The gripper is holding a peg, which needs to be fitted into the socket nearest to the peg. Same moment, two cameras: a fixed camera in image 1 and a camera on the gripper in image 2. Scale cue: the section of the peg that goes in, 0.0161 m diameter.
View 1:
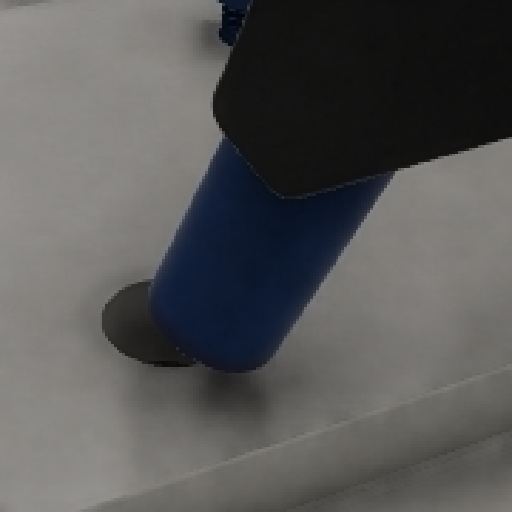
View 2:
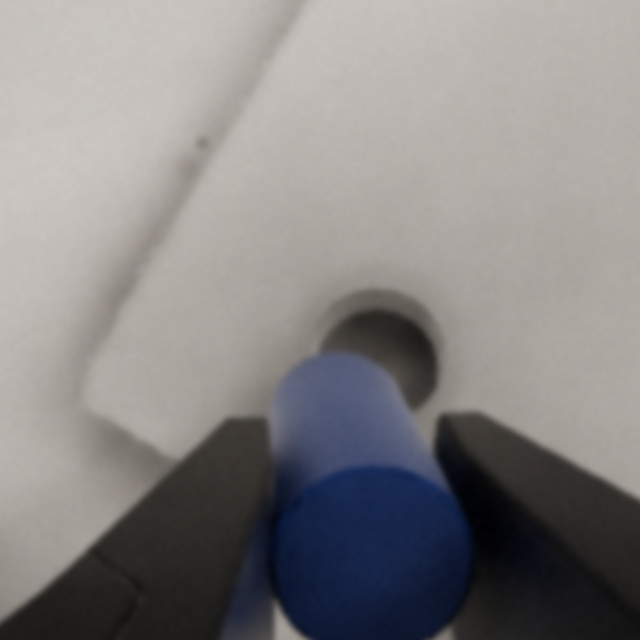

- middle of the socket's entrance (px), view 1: (171, 320)
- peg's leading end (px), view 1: (212, 319)
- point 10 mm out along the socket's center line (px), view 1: (174, 251)
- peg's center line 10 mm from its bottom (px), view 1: (249, 256)
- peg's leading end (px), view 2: (337, 417)
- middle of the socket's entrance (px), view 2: (377, 354)
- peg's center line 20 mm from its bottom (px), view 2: (348, 463)
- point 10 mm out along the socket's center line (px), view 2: (377, 341)
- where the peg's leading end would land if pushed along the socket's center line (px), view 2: (339, 423)
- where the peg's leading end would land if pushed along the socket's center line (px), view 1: (208, 369)
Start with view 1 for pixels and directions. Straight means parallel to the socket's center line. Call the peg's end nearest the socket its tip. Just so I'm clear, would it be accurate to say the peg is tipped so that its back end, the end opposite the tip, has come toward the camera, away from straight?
Yes
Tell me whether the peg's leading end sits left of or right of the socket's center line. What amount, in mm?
4.9 mm right
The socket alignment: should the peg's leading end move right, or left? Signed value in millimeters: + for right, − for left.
-4.9
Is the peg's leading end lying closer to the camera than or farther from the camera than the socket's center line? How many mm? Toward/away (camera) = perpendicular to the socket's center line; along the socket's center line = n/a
8.5 mm closer
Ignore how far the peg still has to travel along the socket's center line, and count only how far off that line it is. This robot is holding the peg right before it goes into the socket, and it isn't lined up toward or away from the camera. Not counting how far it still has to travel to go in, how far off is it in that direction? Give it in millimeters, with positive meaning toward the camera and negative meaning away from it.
+8.5 mm
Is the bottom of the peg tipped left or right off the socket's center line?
left
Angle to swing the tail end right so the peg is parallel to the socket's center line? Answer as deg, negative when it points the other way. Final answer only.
-19
